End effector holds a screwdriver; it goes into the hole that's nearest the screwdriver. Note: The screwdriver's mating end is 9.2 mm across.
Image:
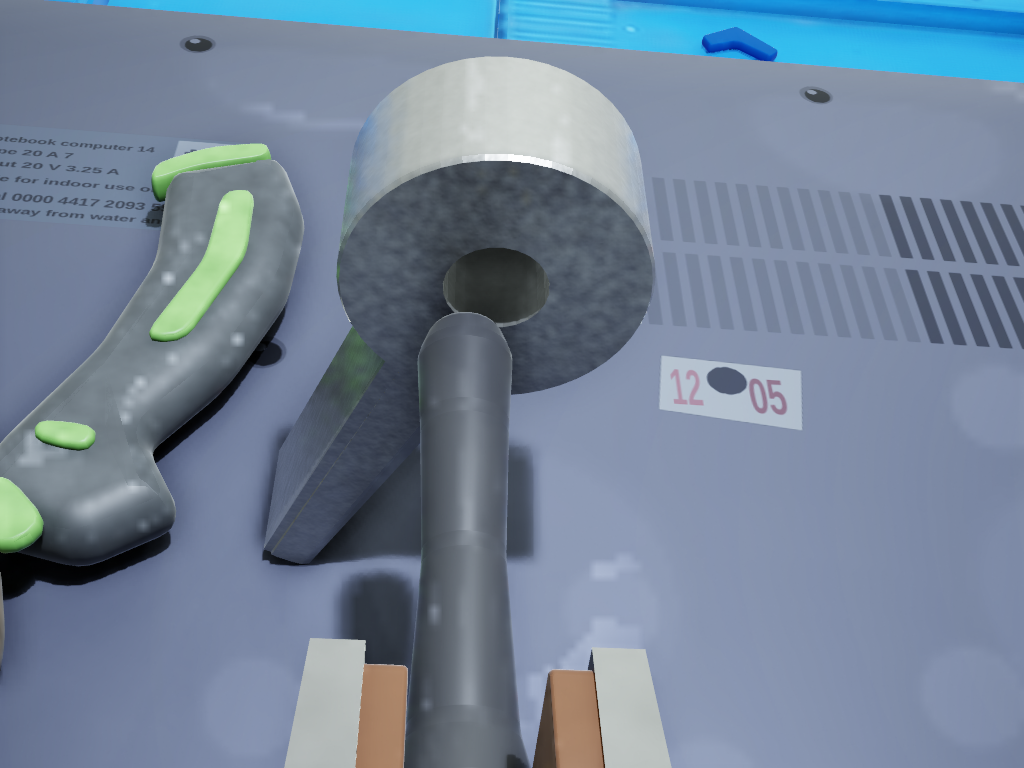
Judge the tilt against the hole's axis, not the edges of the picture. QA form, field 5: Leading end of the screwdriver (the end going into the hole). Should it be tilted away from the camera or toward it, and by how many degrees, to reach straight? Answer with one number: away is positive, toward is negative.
6°
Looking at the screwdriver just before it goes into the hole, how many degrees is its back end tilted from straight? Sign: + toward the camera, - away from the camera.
-6°
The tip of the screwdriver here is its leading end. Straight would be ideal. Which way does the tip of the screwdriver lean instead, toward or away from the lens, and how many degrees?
Toward the lens, 6°
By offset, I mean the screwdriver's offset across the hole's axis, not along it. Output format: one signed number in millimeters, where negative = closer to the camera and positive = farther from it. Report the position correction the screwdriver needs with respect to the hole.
-2.9
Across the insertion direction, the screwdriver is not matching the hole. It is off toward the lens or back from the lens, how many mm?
Back from the lens, 2.9 mm.
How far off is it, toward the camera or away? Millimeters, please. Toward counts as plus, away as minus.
-2.9 mm
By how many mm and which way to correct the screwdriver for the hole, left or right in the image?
3.0 mm right
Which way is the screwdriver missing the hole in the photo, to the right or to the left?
It's missing it to the left.
